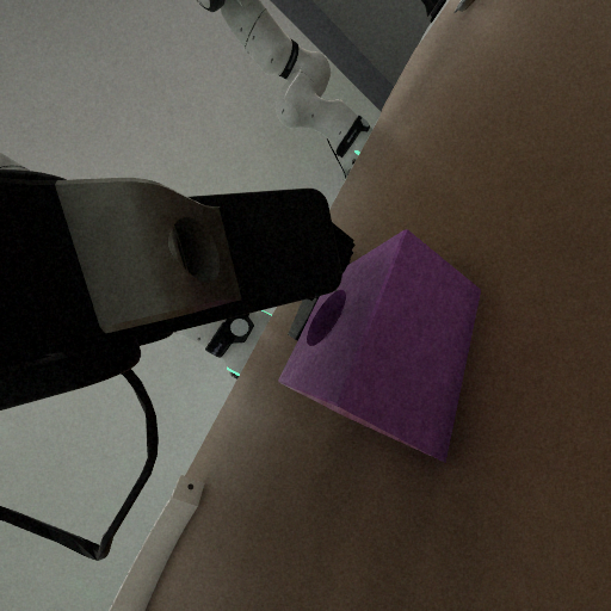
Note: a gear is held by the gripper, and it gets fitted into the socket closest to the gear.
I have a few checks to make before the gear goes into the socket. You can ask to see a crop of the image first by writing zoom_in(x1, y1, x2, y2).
zoom_in(290, 200, 510, 420)
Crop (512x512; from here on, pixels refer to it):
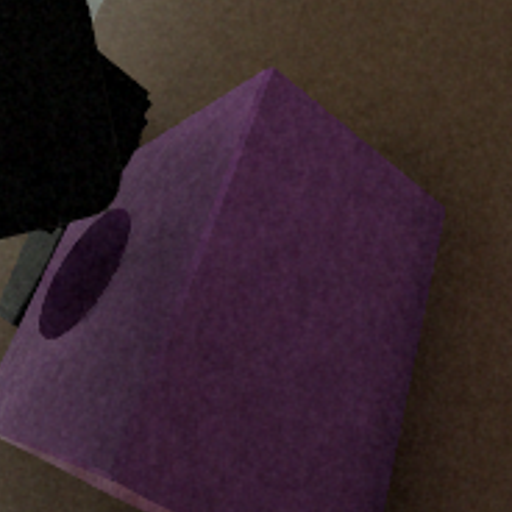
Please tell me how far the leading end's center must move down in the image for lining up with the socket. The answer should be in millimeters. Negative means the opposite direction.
12.6
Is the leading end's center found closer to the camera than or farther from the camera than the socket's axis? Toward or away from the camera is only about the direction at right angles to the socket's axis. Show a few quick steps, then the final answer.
Leading end at x=96, y=164, socket at x=82, y=271
Gap along the axis ≈ 10.2 mm
Pushed straight in, it lands at x=162, y=210
Its miss has a component of 32.7 px closer to the camera
Scale that way ≈ 2.69 px/mm
Offset = 32.7 / 2.69 = 12.2 mm
Final answer: closer
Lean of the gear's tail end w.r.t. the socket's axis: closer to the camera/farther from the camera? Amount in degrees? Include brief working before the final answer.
If it were straight, the gear would be seen about 76° from end-on
It's seen about 71° from end-on
Its tail end leans 76 - 71 = 5° closer to the camera, so its leading end points farther from the camera
Final answer: closer, 5 degrees
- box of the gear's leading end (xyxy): [45, 93, 156, 237]
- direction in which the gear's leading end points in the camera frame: [0.80, 0.51, 0.32]
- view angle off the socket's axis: 71 degrees
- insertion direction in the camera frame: [0.82, 0.52, 0.24]
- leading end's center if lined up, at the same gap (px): x=24, y=235
